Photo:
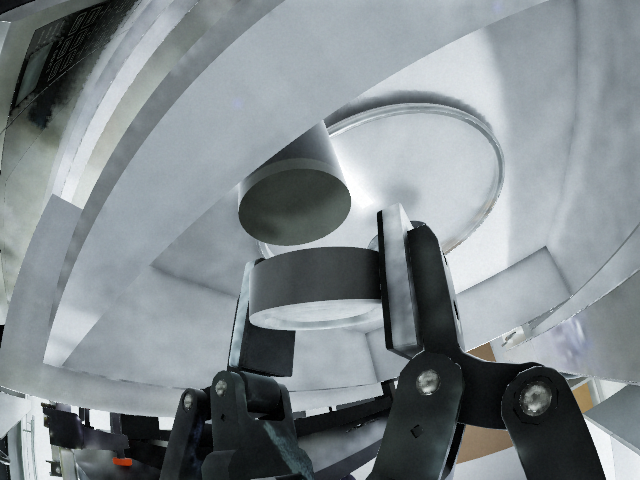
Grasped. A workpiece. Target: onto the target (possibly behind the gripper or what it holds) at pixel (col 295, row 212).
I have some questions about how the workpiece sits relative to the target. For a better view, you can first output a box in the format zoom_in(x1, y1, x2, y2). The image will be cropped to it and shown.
zoom_in(210, 80, 540, 410)
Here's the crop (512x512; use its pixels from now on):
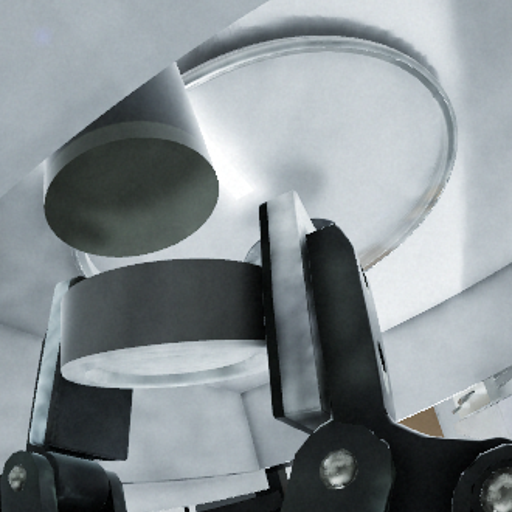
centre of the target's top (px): (133, 206)
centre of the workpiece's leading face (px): (172, 303)
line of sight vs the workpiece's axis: 72°
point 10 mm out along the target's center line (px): (139, 241)
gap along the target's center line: 28.1 mm
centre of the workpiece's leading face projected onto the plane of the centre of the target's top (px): (148, 192)
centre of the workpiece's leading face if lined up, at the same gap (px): (153, 316)
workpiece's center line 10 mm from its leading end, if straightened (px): (183, 353)
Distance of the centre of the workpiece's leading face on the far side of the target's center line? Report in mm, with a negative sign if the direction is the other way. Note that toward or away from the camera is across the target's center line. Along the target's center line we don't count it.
-3.7
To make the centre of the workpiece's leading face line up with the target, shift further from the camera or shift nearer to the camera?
further
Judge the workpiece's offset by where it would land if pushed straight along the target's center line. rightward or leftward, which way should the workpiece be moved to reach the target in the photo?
leftward
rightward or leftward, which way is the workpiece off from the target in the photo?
rightward
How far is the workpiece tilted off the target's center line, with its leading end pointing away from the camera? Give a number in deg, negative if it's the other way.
-9
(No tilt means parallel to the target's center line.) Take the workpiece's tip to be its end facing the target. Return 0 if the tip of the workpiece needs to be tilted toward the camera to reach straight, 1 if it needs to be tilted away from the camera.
1
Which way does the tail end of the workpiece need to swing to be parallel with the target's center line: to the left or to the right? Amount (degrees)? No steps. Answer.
7° right
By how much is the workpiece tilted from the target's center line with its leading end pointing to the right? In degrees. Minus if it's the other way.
+7
